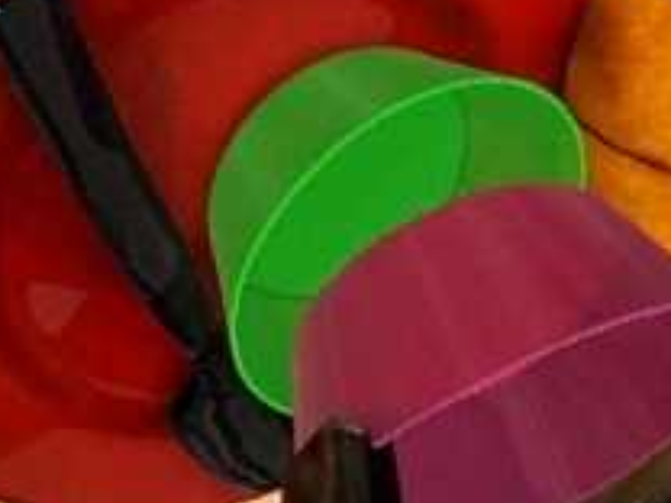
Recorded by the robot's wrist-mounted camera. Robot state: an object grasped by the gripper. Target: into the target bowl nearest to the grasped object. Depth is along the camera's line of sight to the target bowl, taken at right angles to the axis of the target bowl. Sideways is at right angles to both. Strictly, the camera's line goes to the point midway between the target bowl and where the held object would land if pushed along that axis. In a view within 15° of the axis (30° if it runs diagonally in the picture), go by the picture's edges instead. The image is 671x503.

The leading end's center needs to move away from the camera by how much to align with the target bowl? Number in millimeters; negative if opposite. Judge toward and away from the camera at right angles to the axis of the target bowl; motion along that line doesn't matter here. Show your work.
Leading end at (462, 309), target bowl at (428, 271)
Gap along the axis ≈ 15.8 mm
Pushed straight in, it lands at (429, 274)
Its miss has a component of 3.8 px away from the camera
Scale that way ≈ 1.99 px/mm
Offset = 3.8 / 1.99 = 1.9 mm
So: -1.9

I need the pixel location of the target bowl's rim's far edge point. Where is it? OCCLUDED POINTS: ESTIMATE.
(492, 339)

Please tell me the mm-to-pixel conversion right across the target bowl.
3.6

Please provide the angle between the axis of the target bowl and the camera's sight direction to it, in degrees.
55°

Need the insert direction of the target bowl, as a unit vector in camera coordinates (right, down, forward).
[-0.47, -0.51, 0.72]

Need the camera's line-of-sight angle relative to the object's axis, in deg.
60°
